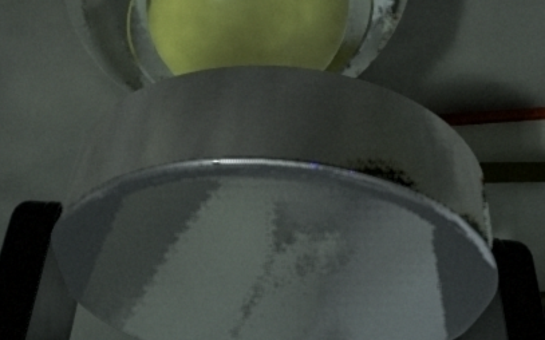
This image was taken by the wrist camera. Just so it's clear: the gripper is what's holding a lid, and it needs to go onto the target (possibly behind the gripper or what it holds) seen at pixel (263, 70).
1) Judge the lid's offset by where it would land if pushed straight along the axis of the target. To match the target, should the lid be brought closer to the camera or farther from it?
Farther
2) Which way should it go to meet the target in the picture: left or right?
Right
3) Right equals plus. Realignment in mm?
3.0 mm
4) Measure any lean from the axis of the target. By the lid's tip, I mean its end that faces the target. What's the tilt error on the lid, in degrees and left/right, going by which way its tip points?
14° right
